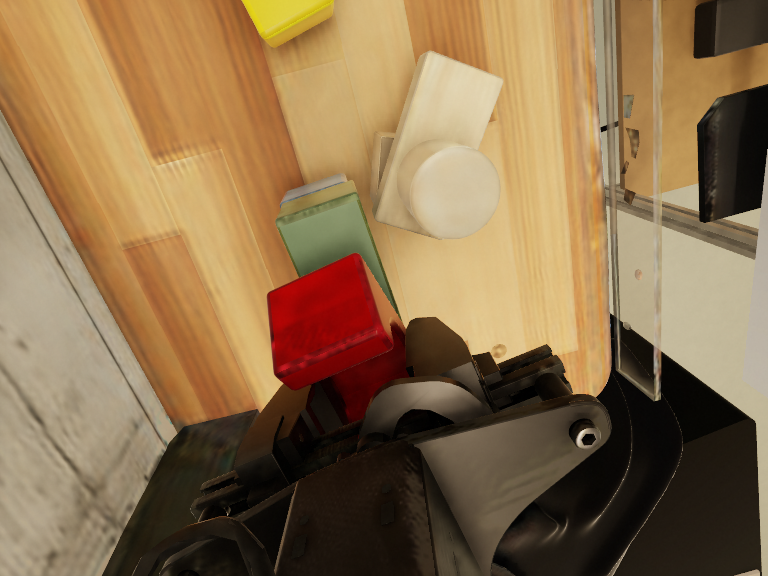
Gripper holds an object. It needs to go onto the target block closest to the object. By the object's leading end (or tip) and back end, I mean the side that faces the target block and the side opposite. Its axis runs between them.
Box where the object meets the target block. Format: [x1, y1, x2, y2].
[160, 130, 510, 480]
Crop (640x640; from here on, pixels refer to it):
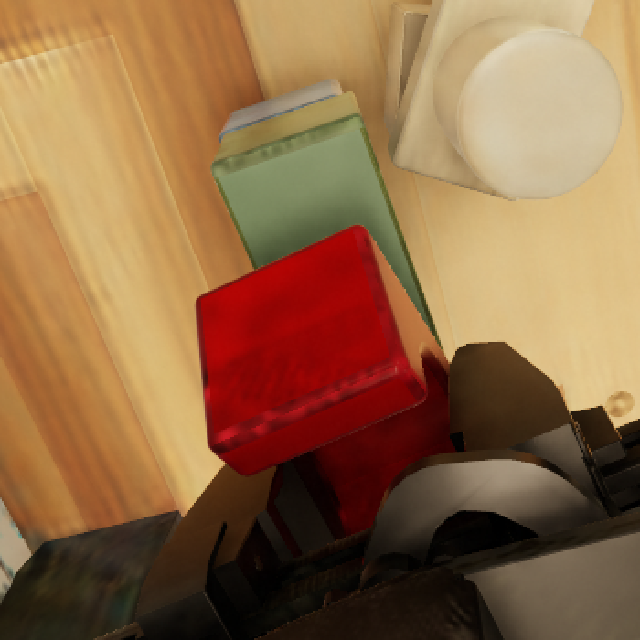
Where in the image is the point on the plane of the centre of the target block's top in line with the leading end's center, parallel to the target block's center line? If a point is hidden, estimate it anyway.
(347, 316)
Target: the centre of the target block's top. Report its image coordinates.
(340, 284)
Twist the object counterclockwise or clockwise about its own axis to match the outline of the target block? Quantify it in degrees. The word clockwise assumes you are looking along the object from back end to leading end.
Clockwise, 7°
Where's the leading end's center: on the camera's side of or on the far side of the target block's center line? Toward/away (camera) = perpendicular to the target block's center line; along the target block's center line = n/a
Far side
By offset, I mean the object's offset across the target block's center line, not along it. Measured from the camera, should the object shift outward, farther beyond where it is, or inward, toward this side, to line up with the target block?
Inward
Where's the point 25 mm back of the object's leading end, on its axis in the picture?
(381, 473)
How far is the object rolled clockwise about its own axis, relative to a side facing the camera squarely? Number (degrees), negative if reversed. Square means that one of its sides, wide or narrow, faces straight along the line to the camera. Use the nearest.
-15
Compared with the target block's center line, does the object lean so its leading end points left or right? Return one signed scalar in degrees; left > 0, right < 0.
+7
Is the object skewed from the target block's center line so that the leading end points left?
Yes
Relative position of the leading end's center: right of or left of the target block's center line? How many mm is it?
Right, 0.8 mm
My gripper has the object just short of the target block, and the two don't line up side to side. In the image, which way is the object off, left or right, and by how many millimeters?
Right, 0.8 mm
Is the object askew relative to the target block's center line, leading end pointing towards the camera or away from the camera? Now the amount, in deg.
Towards, 25°
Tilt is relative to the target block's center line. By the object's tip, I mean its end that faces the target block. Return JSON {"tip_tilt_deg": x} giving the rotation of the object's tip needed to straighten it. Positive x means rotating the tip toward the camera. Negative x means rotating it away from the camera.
{"tip_tilt_deg": -25}
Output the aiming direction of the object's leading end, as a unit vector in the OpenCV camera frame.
[-0.24, -0.71, 0.66]
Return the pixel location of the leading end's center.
(351, 354)
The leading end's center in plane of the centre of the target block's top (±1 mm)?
No
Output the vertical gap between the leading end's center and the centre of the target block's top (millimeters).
17.2 mm
